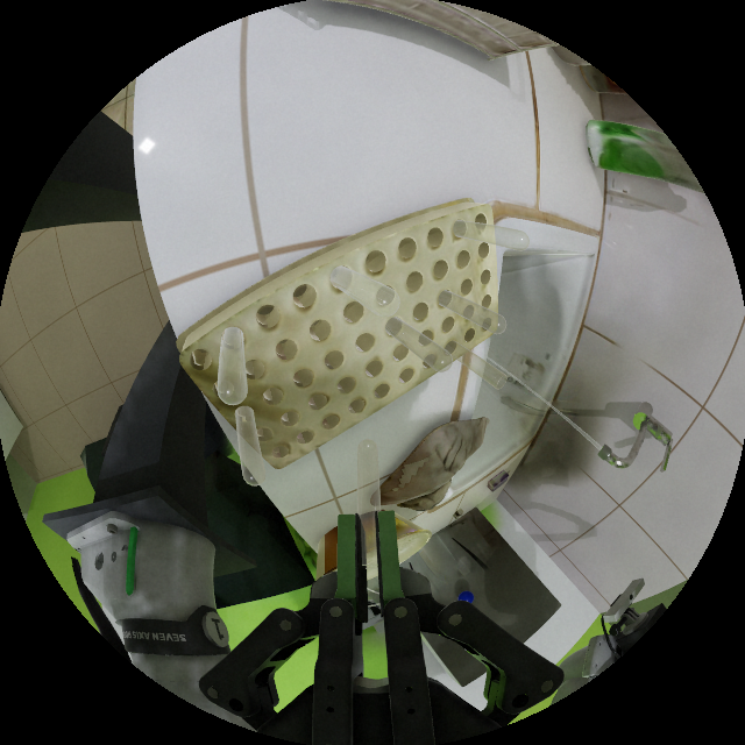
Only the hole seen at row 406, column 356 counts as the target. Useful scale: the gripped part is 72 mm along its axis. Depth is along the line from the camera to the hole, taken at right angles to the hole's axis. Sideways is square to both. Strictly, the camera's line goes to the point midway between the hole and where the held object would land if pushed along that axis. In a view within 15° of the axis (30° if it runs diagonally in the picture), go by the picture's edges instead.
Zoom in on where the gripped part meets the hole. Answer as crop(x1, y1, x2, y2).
crop(280, 370, 450, 540)
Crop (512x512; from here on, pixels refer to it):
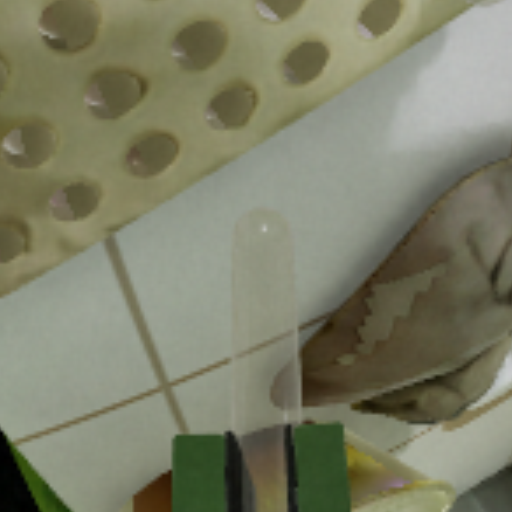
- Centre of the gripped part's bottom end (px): (262, 213)
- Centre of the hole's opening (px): (229, 109)
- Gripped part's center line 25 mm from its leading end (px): (264, 325)
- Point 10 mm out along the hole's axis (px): (247, 136)
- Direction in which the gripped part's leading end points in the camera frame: [-0.03, -0.60, 0.80]
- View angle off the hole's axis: 46°
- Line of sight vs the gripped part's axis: 52°
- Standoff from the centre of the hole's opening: 35.6 mm
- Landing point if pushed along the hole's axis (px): (192, 104)
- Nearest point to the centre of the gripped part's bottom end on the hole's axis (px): (302, 214)
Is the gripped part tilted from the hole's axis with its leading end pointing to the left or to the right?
Right
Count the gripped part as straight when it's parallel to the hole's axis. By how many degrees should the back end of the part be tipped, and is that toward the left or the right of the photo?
24°, toward the right.
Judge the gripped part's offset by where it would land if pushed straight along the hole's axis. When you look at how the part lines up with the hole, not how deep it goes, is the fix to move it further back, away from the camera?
Yes
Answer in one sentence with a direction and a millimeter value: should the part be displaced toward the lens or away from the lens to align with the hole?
It should be displaced 7.9 mm away from the lens.
